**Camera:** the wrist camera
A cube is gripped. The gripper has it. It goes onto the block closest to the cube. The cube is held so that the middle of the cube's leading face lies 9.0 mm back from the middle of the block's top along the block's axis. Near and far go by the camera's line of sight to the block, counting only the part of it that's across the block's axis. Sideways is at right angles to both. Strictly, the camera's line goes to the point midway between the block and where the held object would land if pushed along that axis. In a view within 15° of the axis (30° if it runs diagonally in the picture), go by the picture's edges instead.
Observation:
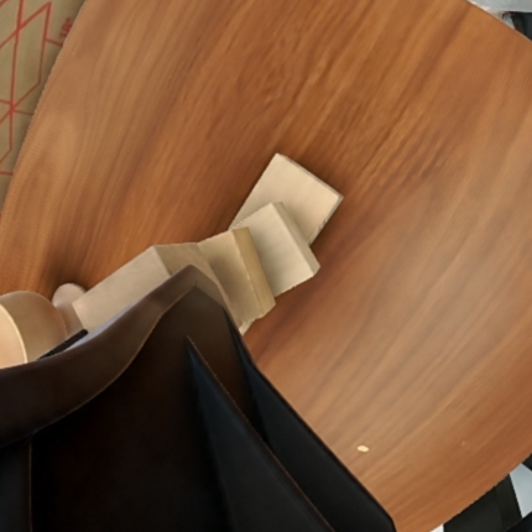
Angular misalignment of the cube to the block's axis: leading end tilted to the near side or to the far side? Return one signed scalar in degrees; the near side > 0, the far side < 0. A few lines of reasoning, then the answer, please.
Leading end at [181, 305]
10 mm back along its center line: [167, 312]
If it were straight, that would be at [163, 315]
The difference has a component of 4.4 px to the near side
At about 2.72 px/mm, that's 4.4 / 2.72 = 1.6 mm
Its rear end leans asin(1.6 / 10) = 9° that way, so its leading end points to the far side
Answer: -9
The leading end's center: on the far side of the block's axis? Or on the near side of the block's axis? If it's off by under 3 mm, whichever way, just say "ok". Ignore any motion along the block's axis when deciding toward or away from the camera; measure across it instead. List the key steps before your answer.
Leading end at [181, 305], block at [208, 286]
Gap along the axis ≈ 9.0 mm
Pushed straight on, it lands at [194, 298]
Its miss has a component of 18.0 px to the far side
Scale that way ≈ 2.6 px/mm
Offset = 18.0 / 2.6 = 6.9 mm
Answer: Far side
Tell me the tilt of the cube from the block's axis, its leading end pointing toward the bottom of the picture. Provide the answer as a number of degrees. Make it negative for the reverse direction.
0
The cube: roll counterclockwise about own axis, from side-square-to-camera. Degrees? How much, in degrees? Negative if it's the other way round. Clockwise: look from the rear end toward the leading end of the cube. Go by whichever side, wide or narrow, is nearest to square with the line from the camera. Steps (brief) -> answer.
Across its leading end, its midline runs from [158, 266] to [204, 345]
Square to the camera, that would run from [160, 265] to [201, 346]
So it's rolled about 3° counterclockwise
Answer: 3
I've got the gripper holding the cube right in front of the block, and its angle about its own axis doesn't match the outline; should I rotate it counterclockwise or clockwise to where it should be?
Rotate it 11° clockwise.
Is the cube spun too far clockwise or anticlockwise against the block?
anticlockwise
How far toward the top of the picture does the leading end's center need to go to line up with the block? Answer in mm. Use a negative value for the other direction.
1.5
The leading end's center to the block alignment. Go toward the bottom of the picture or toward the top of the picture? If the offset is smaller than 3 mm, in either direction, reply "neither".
neither
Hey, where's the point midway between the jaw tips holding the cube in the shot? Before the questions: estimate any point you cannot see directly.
[150, 304]
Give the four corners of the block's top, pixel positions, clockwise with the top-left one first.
[159, 257], [231, 228], [263, 317], [188, 337]
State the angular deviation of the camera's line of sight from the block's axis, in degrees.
30 deg
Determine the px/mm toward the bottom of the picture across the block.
3.1
